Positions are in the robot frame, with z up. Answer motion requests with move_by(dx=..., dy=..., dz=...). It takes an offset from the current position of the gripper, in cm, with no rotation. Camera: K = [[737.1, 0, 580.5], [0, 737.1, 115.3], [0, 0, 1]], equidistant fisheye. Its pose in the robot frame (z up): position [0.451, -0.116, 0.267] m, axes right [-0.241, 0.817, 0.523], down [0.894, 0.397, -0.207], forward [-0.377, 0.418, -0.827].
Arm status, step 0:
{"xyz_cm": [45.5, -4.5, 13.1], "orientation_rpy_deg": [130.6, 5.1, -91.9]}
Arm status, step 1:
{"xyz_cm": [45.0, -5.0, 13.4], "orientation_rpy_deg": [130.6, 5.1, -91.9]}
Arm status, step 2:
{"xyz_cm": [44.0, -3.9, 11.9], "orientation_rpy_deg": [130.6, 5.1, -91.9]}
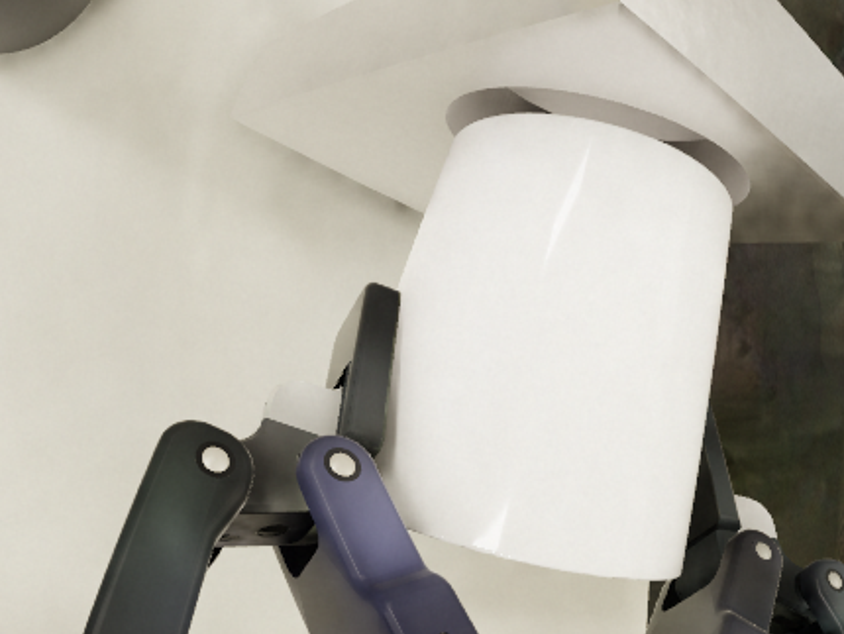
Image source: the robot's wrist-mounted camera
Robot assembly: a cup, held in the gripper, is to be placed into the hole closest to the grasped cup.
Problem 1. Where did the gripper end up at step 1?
[45.0, -5.0, 13.4]
